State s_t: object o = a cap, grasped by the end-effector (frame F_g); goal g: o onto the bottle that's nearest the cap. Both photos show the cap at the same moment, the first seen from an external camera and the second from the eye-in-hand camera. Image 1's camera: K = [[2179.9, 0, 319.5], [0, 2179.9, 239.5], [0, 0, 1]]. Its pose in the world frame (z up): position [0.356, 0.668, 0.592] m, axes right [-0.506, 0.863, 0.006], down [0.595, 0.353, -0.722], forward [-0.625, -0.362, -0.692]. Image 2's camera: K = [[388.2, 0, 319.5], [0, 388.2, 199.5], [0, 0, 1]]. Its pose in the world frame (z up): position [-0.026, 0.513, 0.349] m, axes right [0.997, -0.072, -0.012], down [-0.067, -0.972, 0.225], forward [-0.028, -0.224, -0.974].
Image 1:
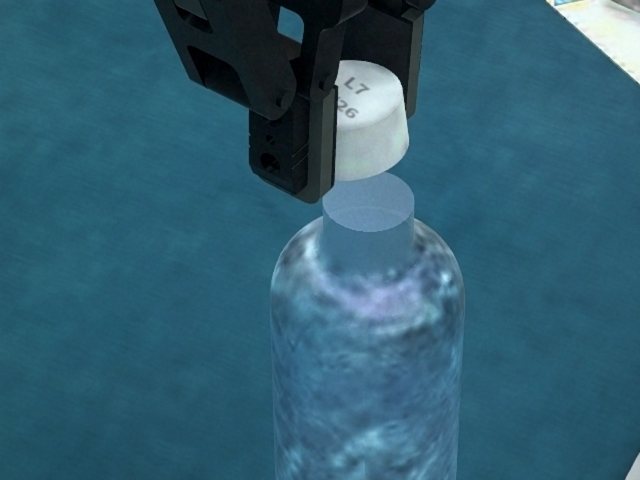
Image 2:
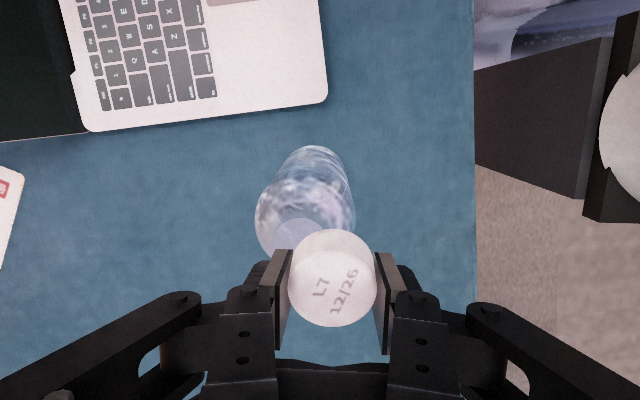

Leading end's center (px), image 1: (349, 145)
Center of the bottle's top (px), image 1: (368, 200)
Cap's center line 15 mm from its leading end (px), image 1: (344, 99)
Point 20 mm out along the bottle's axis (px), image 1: (369, 146)
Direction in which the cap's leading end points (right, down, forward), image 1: [0.10, 0.78, 0.62]
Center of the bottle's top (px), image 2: (300, 244)
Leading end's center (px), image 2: (332, 265)
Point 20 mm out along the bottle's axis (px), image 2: (297, 260)
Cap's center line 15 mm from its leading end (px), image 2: (332, 287)
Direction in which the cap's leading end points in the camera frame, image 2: [0.03, -0.36, 0.93]
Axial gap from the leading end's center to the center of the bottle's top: 32 mm
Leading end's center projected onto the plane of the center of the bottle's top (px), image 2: (331, 238)
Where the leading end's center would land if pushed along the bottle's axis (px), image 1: (347, 232)

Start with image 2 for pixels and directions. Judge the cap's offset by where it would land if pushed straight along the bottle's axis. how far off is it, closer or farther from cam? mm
closer, 4 mm

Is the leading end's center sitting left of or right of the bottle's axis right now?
Right

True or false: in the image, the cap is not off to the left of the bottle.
True

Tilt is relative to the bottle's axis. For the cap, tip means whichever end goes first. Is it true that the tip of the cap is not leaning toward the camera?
No

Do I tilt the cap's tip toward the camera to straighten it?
No.
